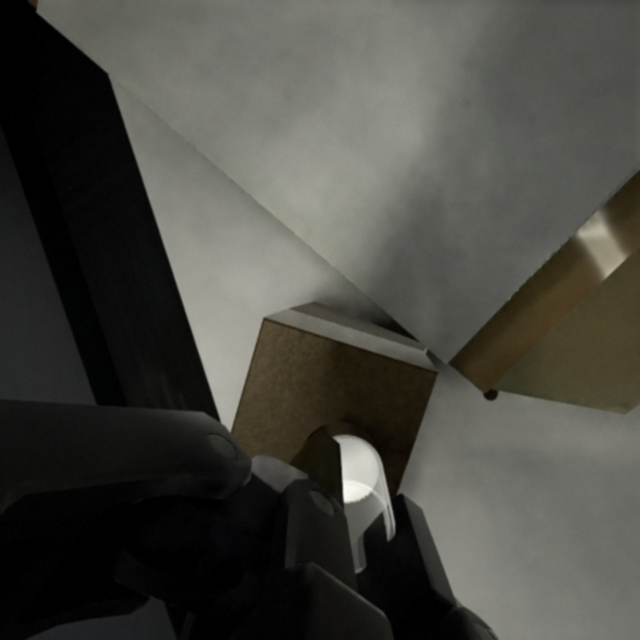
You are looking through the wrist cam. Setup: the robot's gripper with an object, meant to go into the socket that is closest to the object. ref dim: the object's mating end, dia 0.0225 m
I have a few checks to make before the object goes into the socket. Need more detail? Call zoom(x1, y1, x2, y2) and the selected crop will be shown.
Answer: zoom(250, 340, 430, 520)
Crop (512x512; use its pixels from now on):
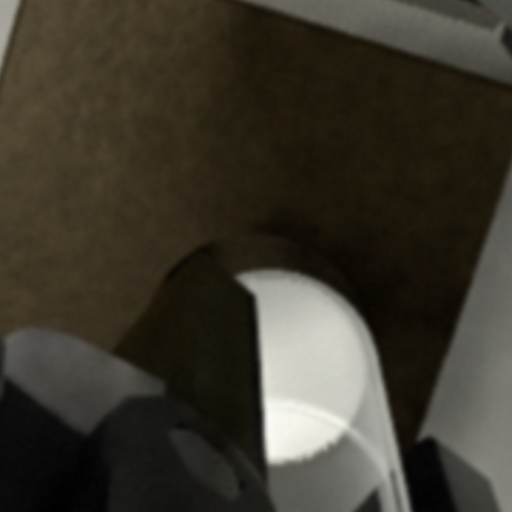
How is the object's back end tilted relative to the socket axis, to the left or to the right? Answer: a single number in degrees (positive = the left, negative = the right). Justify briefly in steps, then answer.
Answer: Leading end at [272, 369]
20 mm back along its center line: [271, 465]
If it were straight, that would be at [259, 462]
The difference has a component of 12.0 px to the right
At about 11.28 px/mm, that's 12.0 / 11.28 = 1.1 mm
Its back end leans asin(1.1 / 20) = 3° that way, so its leading end points to the left
Final answer: -3
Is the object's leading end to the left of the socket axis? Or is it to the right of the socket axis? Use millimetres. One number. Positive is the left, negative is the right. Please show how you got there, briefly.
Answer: Leading end at [272, 369], socket at [256, 345]
Gap along the axis ≈ 10.2 mm
Pushed straight in, it lands at [277, 331]
Its miss has a component of 18.0 px to the right
Scale that way ≈ 8.92 px/mm
Offset = 18.0 / 8.92 = 2.0 mm
Final answer: -2.0
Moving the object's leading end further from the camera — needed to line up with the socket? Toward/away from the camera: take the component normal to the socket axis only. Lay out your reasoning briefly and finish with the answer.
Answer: Leading end at [272, 369], socket at [256, 345]
Gap along the axis ≈ 10.2 mm
Pushed straight in, it lands at [277, 331]
Its miss has a component of 18.0 px nearer to the camera
Scale that way ≈ 8.54 px/mm
Offset = 18.0 / 8.54 = 2.1 mm
Final answer: yes
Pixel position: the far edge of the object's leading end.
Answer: [256, 467]
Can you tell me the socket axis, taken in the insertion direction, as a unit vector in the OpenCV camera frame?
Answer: [0.11, -0.09, 0.99]
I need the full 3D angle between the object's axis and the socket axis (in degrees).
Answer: 3°
